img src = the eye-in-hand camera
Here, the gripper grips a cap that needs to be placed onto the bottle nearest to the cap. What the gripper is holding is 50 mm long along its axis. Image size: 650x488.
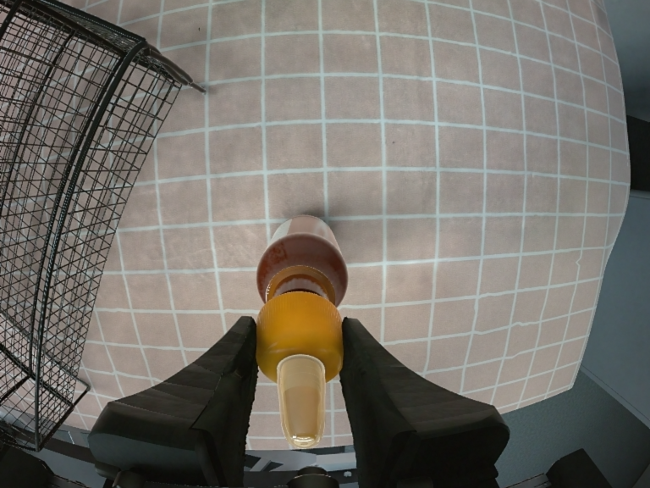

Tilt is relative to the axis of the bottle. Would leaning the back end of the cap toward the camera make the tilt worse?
No

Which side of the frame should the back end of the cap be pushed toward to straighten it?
Left

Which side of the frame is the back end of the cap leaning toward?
Right

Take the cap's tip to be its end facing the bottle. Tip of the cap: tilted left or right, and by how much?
Left by 1.6°
